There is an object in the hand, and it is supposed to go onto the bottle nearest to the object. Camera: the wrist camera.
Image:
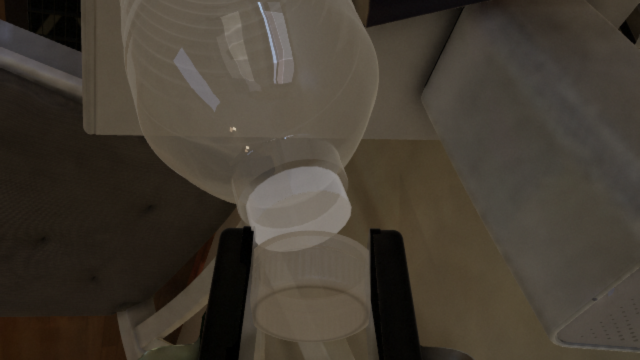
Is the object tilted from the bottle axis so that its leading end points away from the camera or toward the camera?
Away

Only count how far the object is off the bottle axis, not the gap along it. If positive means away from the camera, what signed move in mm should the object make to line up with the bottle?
-8.5 mm

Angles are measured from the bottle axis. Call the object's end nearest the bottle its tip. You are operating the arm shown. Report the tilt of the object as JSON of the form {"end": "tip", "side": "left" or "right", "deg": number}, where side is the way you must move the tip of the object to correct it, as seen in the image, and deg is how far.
{"end": "tip", "side": "left", "deg": 15}

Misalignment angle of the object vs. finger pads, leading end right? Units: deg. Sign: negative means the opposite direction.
0
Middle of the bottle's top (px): [302, 223]
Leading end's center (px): [311, 268]
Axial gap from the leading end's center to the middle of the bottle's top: 6.2 mm
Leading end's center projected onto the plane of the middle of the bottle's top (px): [303, 244]
